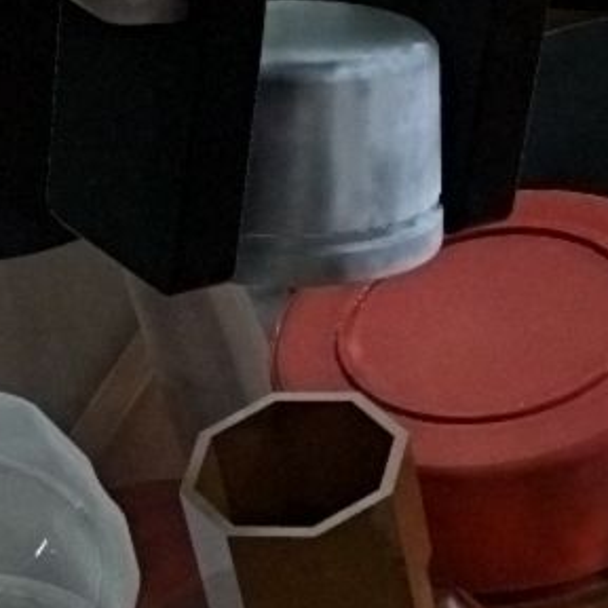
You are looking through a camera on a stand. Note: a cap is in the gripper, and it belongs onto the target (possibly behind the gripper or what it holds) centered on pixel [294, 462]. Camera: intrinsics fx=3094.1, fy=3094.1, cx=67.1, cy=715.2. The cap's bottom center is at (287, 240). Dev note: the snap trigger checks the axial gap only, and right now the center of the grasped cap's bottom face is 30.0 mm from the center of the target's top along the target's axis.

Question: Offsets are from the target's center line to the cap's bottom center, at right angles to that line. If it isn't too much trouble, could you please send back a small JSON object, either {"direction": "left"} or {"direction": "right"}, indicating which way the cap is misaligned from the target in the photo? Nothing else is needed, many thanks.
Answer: {"direction": "right"}

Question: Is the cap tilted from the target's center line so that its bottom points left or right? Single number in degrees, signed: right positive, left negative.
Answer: -13

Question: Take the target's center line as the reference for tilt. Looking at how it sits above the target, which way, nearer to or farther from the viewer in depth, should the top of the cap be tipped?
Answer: Toward the viewer

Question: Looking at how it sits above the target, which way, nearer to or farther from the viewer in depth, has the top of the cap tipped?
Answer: Away from the viewer

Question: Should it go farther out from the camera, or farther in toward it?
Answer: Farther out from the camera, 3.6 mm.

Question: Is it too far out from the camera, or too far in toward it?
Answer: Too far in toward the camera, 3.6 mm.
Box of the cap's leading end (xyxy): [132, 195, 441, 289]
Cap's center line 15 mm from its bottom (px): (290, 85)
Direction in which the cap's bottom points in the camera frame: [0.01, 0.90, 0.44]
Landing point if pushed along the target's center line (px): (337, 475)
